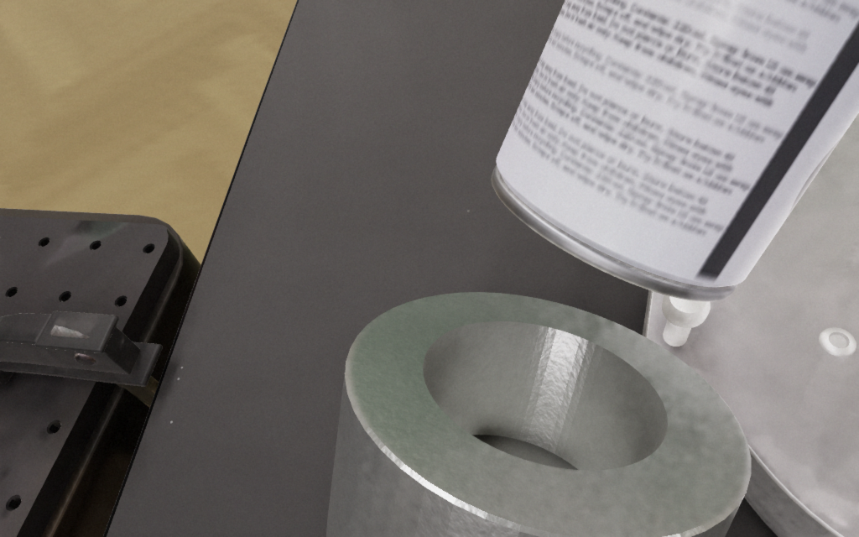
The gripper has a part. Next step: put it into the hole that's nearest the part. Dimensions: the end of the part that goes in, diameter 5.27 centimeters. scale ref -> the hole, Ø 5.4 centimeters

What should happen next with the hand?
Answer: Tilt the part's back end 12° left, pivoting on its leading end. Shift the part 4.2 mm left and 3.6 mm towards the camera. Then guide it straight in.
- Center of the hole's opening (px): (543, 383)
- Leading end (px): (608, 227)
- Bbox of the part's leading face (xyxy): [489, 168, 730, 304]
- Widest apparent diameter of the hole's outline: 253 px
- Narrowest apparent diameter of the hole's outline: 133 px
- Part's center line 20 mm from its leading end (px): (658, 136)
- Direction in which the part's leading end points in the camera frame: [-0.35, 0.83, 0.43]
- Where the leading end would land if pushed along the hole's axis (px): (564, 381)
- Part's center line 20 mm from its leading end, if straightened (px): (637, 129)
